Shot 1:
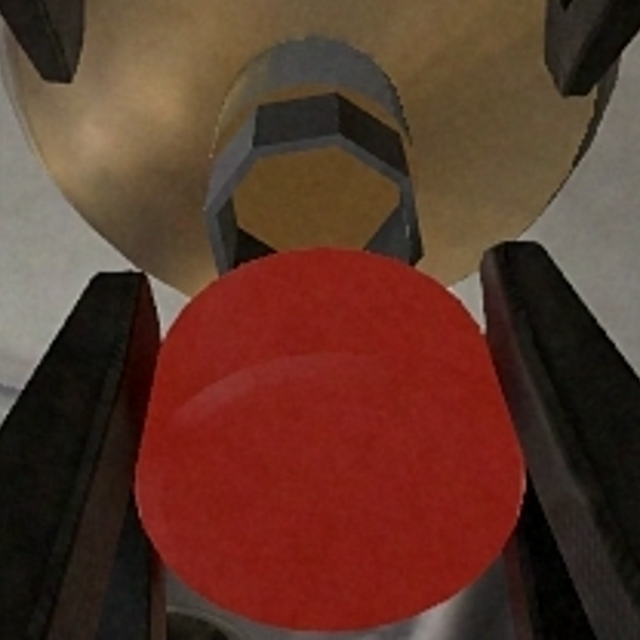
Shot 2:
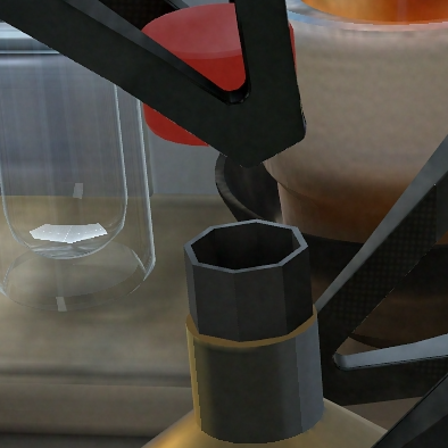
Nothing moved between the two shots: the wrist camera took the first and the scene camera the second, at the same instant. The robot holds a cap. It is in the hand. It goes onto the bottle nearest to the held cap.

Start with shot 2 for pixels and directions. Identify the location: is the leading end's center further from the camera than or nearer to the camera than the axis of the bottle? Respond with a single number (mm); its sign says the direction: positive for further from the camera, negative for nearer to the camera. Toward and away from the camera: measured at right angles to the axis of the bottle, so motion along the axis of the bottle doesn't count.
0
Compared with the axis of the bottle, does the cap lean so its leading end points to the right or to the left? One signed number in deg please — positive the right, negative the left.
0.4
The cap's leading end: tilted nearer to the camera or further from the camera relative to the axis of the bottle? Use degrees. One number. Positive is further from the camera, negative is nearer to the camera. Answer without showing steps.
0.5
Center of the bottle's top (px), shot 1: [315, 235]
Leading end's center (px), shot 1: [323, 383]
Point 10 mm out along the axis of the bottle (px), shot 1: [316, 273]
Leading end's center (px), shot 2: [222, 118]
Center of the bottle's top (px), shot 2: [245, 245]
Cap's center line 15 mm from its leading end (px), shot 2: [216, 50]
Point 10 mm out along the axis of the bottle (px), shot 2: [241, 202]
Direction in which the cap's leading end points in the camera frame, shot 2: [0.08, 0.90, 0.42]
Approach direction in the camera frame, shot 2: [0.07, 0.91, 0.42]
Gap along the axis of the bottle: 29 mm
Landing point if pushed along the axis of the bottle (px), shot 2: [233, 247]
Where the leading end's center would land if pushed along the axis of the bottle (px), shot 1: [318, 254]
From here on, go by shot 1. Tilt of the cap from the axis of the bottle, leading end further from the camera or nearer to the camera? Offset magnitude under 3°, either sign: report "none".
none
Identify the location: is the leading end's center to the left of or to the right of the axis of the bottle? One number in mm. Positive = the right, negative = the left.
0
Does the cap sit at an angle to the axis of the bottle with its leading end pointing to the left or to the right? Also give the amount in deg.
0.5° left
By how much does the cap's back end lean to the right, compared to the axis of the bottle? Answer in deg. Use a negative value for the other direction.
0.5
